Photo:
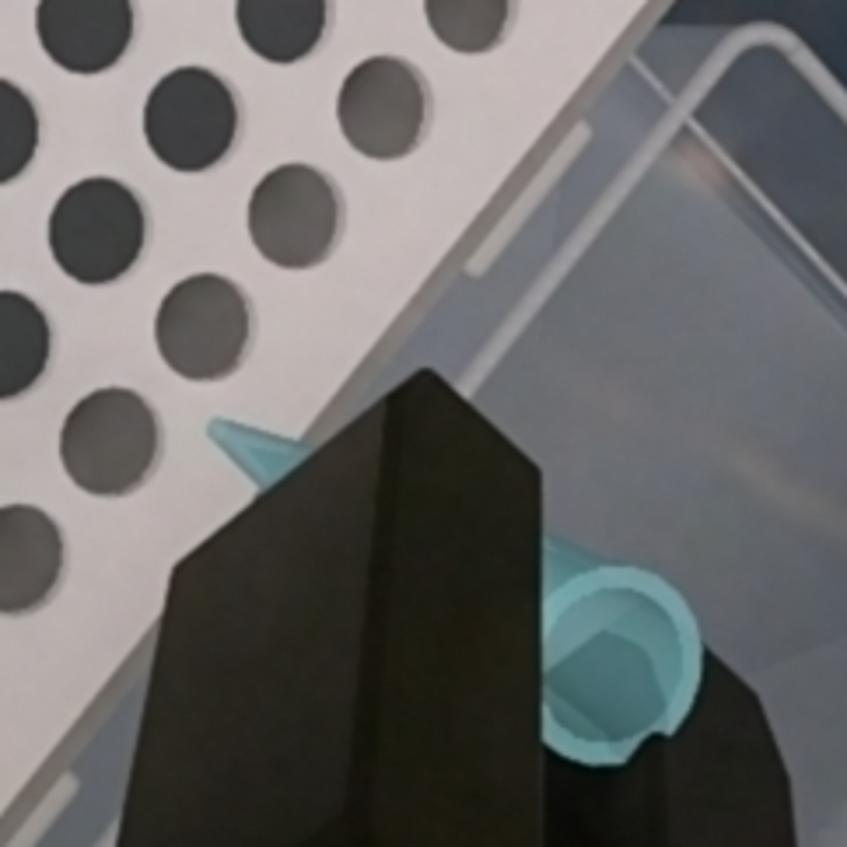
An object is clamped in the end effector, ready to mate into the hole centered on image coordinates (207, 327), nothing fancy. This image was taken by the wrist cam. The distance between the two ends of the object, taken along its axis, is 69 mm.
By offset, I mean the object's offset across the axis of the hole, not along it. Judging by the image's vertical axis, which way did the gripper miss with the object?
Down
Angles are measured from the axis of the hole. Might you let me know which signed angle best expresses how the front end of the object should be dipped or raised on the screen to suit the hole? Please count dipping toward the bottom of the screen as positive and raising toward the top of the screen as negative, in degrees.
+4°
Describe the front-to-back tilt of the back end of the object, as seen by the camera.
Leaning toward the camera
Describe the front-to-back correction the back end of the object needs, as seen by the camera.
Leaning away from the camera
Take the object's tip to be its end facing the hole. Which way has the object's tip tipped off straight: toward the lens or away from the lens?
Away from the lens, by 3°.
